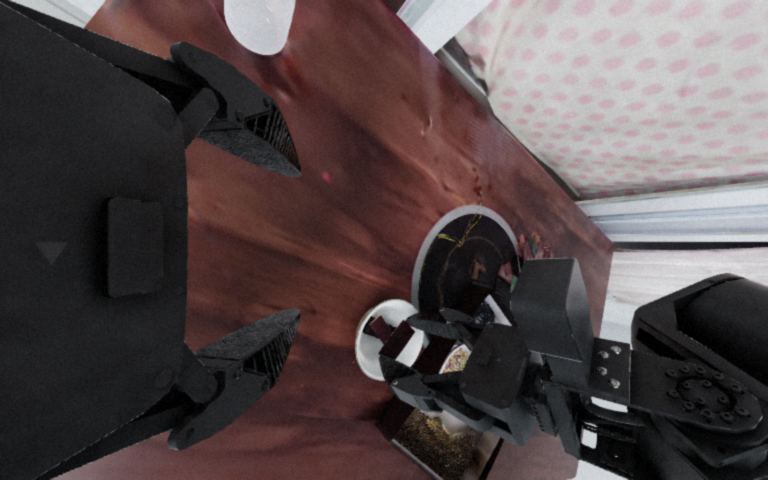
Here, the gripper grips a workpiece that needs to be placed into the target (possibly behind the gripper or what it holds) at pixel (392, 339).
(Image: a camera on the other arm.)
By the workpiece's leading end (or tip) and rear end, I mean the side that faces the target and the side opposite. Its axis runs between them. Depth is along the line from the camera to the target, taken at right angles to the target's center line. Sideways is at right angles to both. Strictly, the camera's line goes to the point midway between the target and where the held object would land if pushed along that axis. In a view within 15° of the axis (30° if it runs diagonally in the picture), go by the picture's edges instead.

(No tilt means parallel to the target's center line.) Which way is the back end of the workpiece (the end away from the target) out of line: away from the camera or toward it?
Toward it

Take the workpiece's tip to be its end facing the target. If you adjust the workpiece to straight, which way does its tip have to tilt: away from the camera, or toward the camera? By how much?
Toward the camera, 22 degrees

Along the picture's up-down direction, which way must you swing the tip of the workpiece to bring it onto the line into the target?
Upward
